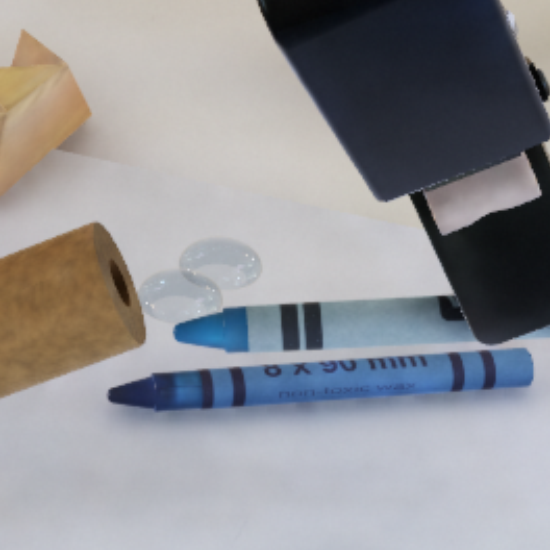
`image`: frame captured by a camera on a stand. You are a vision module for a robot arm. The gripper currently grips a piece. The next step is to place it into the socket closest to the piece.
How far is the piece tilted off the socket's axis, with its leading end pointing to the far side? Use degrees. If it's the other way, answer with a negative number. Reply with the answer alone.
-9
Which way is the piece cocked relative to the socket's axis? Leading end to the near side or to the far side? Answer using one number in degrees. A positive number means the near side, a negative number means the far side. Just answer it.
9
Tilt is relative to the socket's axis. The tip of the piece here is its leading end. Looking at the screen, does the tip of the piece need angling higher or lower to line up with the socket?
Lower
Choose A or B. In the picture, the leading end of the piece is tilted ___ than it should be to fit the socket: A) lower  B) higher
B
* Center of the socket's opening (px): [119, 282]
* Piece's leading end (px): [173, 333]
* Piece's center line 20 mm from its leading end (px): [292, 327]
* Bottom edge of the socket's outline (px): [129, 307]
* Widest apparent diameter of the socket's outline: 52 px
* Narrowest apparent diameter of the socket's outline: 11 px
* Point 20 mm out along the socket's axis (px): [229, 241]
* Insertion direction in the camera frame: [-0.90, 0.36, 0.24]
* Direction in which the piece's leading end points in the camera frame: [-0.99, 0.06, 0.12]
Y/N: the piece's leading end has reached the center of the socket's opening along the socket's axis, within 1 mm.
No
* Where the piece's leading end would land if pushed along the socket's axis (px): [147, 342]
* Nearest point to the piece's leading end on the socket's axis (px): [145, 273]
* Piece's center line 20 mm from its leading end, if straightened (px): [283, 292]
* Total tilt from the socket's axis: 20°
